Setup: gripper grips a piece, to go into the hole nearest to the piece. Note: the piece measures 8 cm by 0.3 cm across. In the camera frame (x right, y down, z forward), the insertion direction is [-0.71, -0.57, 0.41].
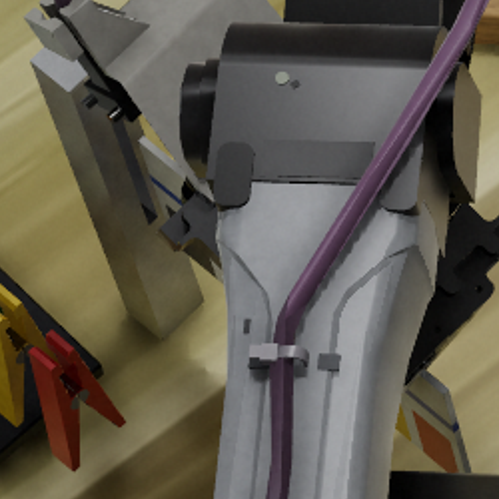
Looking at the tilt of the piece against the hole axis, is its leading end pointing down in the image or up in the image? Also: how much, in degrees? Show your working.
Leading end at (158, 190)
50 mm back along its center line: (255, 271)
If it were straight, that would be at (255, 269)
The difference has a component of 1.0 px down in the image
At about 2.81 px/mm, that's 1.0 / 2.81 = 0.4 mm
Its back end leans asin(0.4 / 50) = 0° that way
=> 0 deg

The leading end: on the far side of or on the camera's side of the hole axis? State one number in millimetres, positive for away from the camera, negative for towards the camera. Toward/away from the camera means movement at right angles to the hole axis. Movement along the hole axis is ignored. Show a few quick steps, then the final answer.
Leading end at (158, 190), hole at (134, 168)
Gap along the axis ≈ 6.1 mm
Pushed straight in, it lands at (146, 180)
Its miss has a component of 17.4 px away from the camera
Scale that way ≈ 1.24 px/mm
Offset = 17.4 / 1.24 = 14.0 mm
=> 14.0
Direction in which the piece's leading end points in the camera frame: [-0.71, -0.58, 0.40]
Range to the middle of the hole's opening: 214.1 cm
